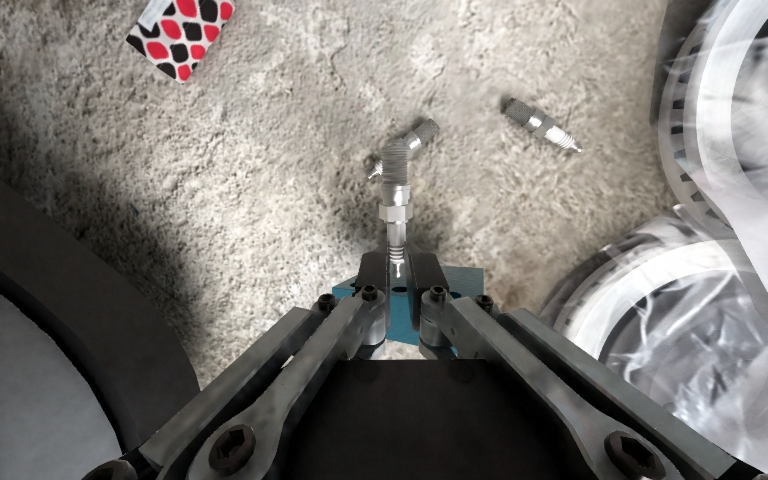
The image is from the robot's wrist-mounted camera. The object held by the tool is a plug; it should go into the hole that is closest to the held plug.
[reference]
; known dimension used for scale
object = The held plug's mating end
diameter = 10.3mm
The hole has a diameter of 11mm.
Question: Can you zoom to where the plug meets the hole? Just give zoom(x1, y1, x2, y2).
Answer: zoom(340, 210, 450, 320)
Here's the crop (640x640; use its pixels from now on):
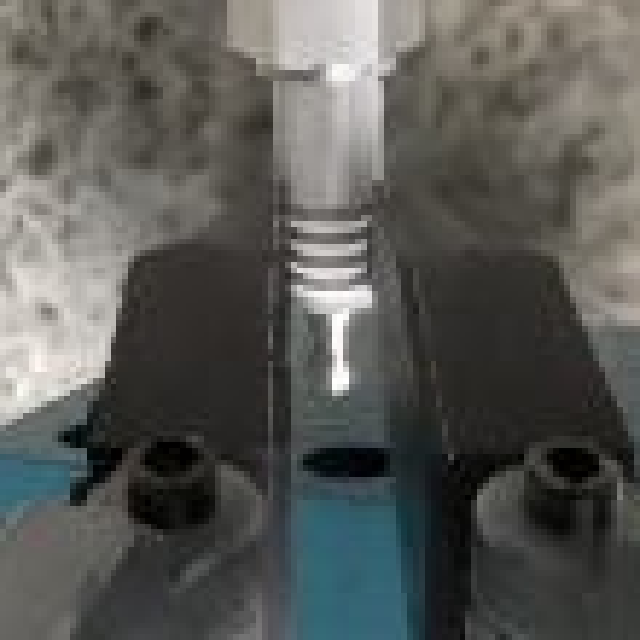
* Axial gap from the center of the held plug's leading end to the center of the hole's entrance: 9.1 mm
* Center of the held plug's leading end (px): (334, 378)
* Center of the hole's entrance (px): (351, 461)
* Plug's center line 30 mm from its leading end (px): (327, 105)
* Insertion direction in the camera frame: [0.03, 0.99, 0.11]
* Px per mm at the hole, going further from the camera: 3.1
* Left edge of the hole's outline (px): (299, 462)
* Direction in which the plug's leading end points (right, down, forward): [0.04, 0.94, 0.33]
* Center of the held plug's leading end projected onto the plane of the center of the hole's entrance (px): (336, 462)
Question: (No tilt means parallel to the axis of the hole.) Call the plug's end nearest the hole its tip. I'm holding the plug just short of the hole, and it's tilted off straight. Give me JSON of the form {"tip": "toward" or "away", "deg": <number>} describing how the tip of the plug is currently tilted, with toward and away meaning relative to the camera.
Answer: {"tip": "away", "deg": 13}
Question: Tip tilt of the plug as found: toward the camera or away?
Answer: As found, the tip is tilted 13° away from the camera.
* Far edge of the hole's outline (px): (350, 445)
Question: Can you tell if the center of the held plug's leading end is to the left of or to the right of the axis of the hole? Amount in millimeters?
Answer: Left, 1.6 mm
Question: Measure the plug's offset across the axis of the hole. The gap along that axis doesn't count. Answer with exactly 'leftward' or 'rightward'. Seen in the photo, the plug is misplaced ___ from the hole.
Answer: leftward
